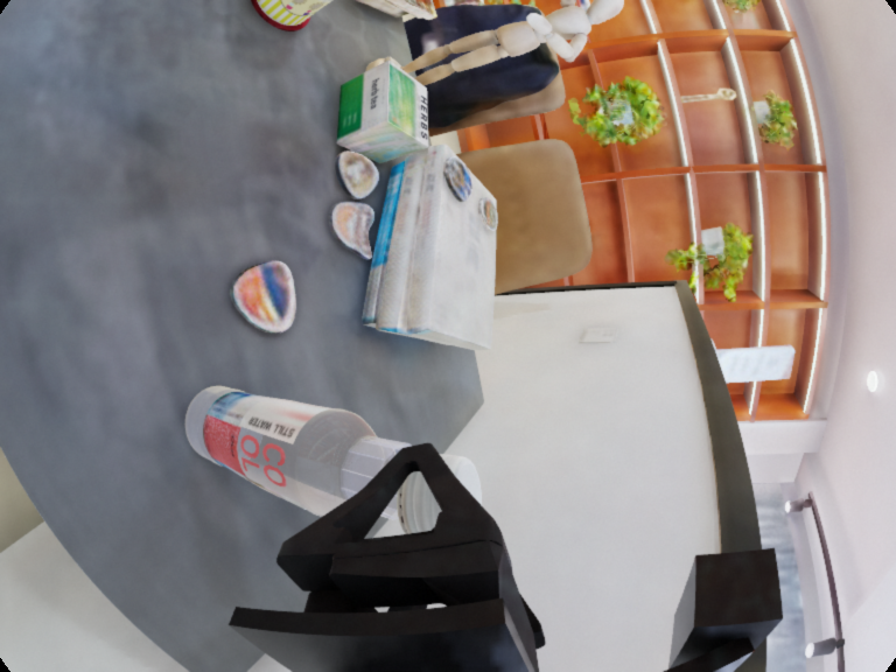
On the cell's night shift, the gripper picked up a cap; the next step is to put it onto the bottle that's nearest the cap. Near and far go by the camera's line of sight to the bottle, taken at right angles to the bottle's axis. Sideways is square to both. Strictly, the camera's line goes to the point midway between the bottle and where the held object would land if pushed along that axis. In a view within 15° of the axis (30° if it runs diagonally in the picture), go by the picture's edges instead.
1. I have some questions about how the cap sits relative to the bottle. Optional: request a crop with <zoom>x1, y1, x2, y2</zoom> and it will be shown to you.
<zoom>270, 390, 470, 590</zoom>
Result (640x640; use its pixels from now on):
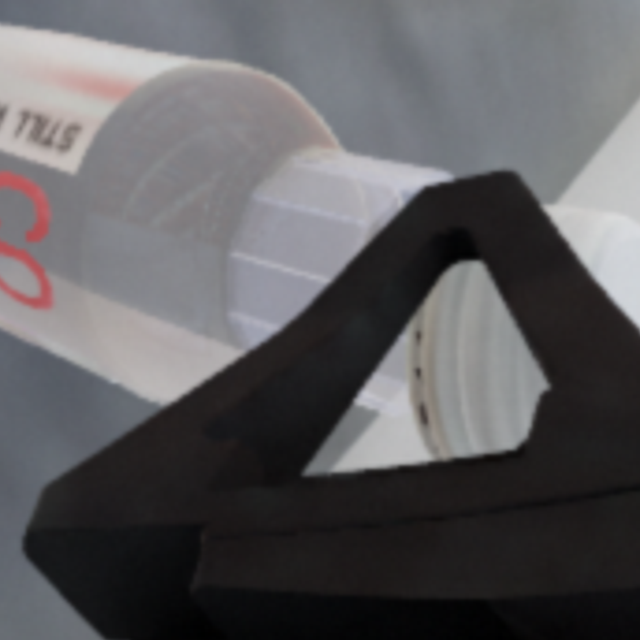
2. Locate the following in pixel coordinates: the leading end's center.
x=473, y=352
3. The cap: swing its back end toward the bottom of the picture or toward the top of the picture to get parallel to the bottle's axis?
Down
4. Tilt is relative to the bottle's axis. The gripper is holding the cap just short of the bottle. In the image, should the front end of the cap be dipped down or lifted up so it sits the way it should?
up
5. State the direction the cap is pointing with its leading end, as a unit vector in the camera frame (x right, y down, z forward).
[-0.92, 0.16, 0.36]
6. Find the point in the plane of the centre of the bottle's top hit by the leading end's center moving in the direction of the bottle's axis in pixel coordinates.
x=440, y=344
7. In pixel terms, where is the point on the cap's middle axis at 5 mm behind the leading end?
x=504, y=353
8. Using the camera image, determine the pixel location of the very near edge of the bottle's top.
x=343, y=271
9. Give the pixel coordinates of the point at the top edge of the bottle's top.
x=452, y=174
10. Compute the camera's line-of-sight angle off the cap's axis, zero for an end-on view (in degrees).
63°
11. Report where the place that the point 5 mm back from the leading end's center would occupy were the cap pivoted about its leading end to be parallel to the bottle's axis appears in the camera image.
x=502, y=359
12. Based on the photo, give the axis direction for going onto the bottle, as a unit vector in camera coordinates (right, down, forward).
[-0.86, 0.02, 0.51]
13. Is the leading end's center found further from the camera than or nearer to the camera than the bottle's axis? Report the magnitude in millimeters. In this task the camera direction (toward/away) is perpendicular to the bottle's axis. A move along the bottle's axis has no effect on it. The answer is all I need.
Further, 8 mm
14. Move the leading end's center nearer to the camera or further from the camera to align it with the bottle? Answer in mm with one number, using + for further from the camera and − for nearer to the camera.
-8
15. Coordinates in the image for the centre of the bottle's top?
x=421, y=294
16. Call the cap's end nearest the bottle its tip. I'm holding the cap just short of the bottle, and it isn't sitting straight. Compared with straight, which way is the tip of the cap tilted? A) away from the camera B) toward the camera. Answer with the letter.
B
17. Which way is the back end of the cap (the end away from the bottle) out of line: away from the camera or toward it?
Away from the camera
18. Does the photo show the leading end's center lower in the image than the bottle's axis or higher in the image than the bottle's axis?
Lower
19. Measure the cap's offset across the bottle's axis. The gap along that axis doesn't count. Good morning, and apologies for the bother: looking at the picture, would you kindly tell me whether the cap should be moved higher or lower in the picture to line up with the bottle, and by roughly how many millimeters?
Higher, by 6 mm
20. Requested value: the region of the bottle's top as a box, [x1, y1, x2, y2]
[338, 172, 493, 414]
